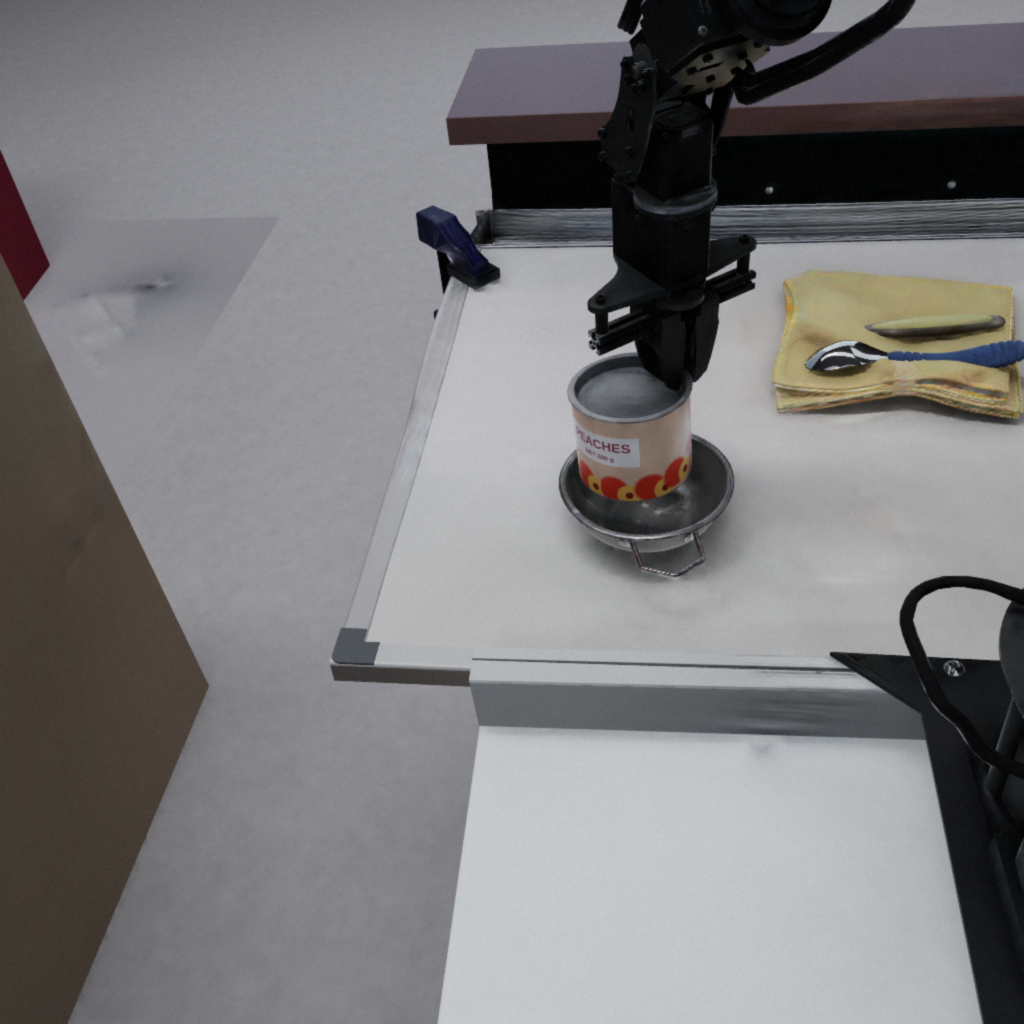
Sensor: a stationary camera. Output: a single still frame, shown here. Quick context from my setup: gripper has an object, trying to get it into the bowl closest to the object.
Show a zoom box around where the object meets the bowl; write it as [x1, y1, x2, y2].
[510, 290, 820, 600]
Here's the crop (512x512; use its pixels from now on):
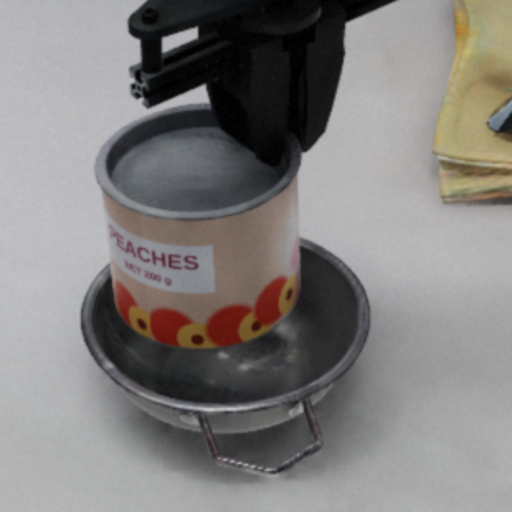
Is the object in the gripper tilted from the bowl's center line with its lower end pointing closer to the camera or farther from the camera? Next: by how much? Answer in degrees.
closer, 2 deg
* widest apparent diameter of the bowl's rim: 262 px
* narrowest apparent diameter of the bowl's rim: 172 px
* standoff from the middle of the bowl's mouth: 3.6 mm
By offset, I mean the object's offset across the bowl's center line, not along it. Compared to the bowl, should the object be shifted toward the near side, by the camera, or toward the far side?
Toward the near side, 6.9 mm.
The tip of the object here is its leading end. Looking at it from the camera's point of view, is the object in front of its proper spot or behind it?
behind
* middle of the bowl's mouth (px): (224, 311)
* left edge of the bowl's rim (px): (91, 313)
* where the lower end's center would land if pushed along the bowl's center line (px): (206, 299)
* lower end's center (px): (206, 291)
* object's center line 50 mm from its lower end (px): (198, 171)
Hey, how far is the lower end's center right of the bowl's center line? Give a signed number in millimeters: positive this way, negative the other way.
-5.9
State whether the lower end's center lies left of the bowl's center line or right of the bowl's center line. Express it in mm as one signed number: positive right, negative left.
-5.9
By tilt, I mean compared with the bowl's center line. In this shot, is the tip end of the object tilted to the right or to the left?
It's tilted to the right.
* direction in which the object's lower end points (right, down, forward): [0.13, 0.75, 0.65]
